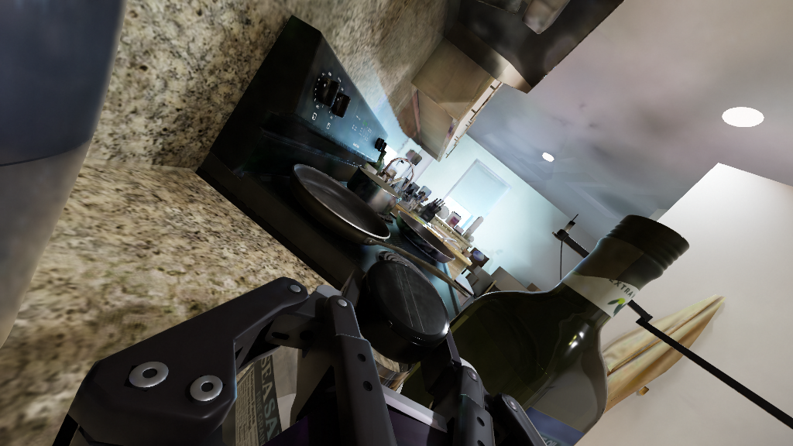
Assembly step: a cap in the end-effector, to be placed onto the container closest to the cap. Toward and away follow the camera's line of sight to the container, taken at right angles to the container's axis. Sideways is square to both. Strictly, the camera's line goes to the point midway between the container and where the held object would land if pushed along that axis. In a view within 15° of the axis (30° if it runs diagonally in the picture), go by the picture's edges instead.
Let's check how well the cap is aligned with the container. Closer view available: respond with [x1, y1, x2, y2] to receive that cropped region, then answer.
[310, 240, 470, 400]
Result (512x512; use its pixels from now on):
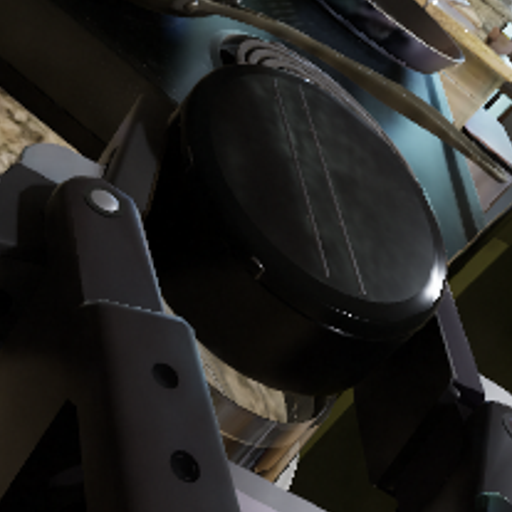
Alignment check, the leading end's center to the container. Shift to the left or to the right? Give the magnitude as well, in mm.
3.4 mm right
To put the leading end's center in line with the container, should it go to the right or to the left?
right
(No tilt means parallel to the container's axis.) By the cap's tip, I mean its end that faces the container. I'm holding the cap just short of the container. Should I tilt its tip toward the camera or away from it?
Toward the camera.
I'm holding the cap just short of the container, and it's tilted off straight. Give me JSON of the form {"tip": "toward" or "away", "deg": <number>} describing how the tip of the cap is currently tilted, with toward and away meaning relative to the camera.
{"tip": "away", "deg": 12}
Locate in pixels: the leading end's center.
(262, 244)
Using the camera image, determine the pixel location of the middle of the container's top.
(237, 301)
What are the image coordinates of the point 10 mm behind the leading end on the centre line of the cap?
(293, 210)
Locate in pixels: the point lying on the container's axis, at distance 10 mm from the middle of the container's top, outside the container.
(271, 263)
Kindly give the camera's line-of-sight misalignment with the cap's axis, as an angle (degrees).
52
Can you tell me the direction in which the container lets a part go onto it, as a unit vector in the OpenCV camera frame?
[-0.62, 0.76, 0.17]
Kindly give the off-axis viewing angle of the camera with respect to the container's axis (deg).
60
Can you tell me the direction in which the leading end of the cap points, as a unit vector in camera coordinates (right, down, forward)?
[-0.56, 0.74, 0.36]
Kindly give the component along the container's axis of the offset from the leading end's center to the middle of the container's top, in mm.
11.6
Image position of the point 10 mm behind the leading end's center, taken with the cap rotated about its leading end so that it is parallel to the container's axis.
(297, 205)
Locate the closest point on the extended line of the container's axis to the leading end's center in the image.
(277, 257)
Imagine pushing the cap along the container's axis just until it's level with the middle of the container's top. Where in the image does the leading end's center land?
(222, 288)
